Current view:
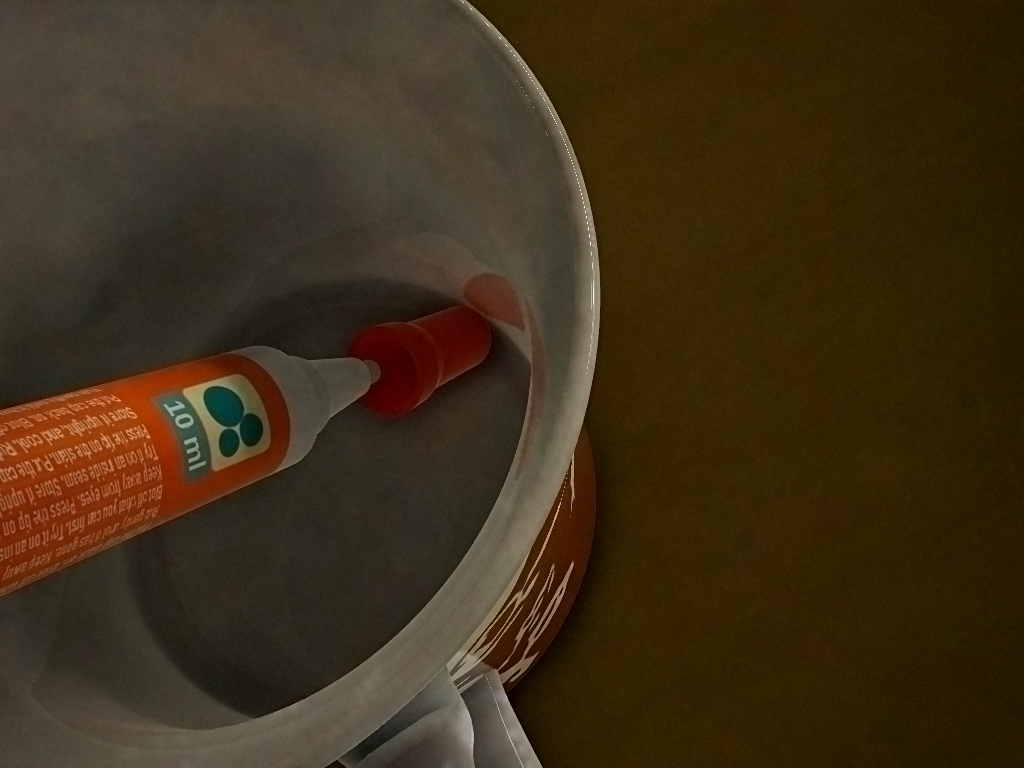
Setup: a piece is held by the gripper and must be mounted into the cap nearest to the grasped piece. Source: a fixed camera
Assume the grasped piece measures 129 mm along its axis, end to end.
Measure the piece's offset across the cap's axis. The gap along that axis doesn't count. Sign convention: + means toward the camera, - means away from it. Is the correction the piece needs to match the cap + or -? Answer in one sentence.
The correction is -.
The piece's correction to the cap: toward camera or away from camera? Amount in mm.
Away from camera, 2 mm.
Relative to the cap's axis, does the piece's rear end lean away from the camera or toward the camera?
Toward
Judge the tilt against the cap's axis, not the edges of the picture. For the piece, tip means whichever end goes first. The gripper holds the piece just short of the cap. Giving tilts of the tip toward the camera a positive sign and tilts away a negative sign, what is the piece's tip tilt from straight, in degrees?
-2°
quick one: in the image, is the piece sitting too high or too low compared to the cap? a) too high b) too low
a
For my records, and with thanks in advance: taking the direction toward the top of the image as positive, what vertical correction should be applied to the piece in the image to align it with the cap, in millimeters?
-1 mm
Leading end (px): [373, 370]
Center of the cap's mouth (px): [383, 372]
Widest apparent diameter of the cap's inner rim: 78 px
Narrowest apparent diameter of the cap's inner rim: 62 px
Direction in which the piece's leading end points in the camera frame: [0.42, -0.21, 0.88]
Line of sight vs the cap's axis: 38°
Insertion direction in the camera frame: [0.43, -0.27, 0.86]
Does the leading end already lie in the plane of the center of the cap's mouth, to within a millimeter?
No
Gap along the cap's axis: 4 mm
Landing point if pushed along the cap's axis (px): [389, 363]
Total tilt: 4°
